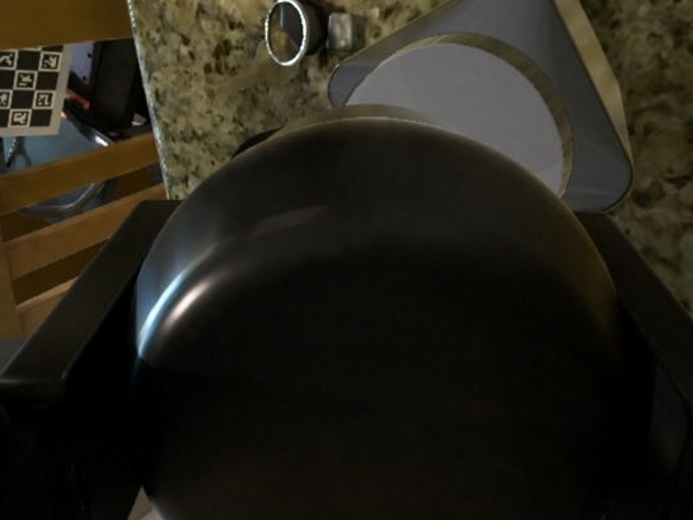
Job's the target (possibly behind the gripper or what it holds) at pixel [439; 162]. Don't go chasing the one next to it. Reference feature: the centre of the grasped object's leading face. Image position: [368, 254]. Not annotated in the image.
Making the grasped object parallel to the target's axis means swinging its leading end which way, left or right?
right
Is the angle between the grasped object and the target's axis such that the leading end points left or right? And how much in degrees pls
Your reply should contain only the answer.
20° left
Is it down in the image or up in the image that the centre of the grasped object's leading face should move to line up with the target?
up
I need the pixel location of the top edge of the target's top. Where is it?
[445, 41]
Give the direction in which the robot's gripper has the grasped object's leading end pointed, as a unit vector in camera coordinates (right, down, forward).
[0.06, -0.28, 0.96]
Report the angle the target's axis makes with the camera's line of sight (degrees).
20
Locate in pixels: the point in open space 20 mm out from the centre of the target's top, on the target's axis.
[406, 196]
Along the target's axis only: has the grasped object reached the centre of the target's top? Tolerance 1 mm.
no
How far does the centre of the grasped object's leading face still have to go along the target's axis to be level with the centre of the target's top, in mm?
22.5 mm
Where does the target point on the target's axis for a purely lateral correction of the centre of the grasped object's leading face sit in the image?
[402, 201]
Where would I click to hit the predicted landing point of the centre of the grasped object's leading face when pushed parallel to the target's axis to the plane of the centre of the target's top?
[409, 207]
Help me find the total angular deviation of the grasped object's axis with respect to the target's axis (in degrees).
20
